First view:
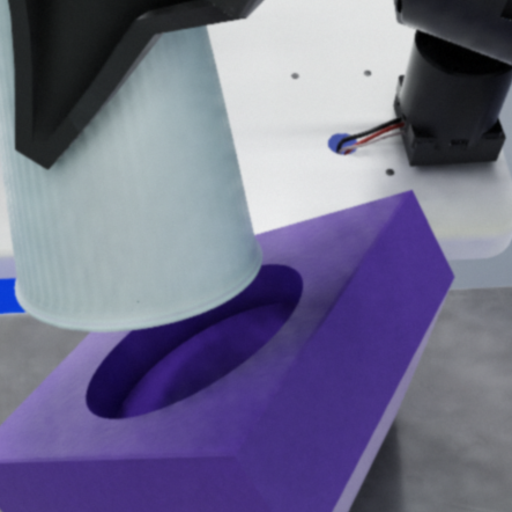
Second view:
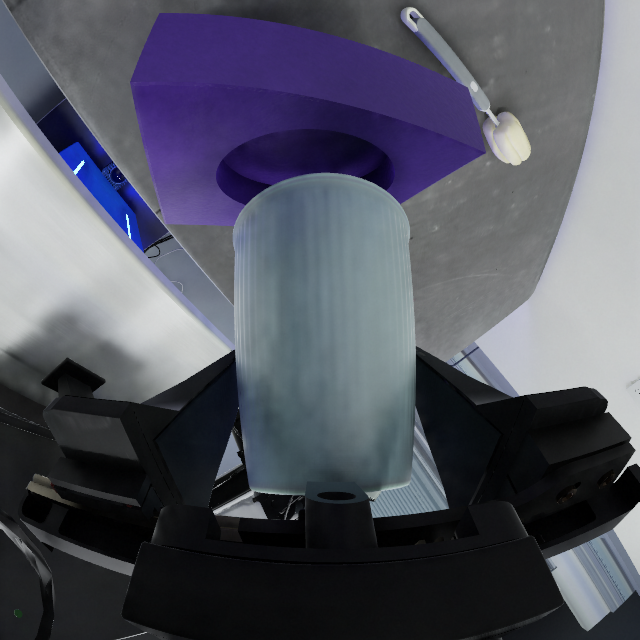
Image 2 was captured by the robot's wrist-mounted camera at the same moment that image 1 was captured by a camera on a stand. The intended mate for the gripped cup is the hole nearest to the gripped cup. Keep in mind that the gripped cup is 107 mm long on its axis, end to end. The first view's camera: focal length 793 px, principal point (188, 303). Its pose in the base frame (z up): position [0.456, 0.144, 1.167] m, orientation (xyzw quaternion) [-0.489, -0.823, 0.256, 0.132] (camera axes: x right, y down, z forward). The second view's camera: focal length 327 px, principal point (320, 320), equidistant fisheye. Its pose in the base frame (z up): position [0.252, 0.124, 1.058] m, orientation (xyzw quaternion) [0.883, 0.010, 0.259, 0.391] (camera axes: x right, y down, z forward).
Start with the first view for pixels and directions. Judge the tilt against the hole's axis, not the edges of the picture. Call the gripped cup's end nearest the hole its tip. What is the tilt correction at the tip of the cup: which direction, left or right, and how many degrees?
Right, 21°
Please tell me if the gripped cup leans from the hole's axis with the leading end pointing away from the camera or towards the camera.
Away
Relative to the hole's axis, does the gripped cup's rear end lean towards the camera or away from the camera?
Towards
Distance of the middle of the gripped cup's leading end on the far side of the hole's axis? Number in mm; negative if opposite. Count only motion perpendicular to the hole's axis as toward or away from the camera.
-6.9
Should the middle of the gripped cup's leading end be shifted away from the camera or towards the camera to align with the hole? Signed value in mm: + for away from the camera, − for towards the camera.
6.9
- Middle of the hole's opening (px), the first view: (191, 335)
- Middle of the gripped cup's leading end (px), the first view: (139, 268)
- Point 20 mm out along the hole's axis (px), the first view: (162, 290)
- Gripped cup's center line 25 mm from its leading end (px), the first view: (127, 200)
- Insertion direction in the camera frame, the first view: [0.51, 0.80, 0.33]
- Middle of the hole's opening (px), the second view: (304, 181)
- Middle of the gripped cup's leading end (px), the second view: (320, 242)
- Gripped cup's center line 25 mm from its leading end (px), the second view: (322, 286)
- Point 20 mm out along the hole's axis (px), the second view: (304, 217)
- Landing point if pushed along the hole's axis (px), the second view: (319, 179)
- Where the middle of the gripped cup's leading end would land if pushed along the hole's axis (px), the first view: (188, 345)
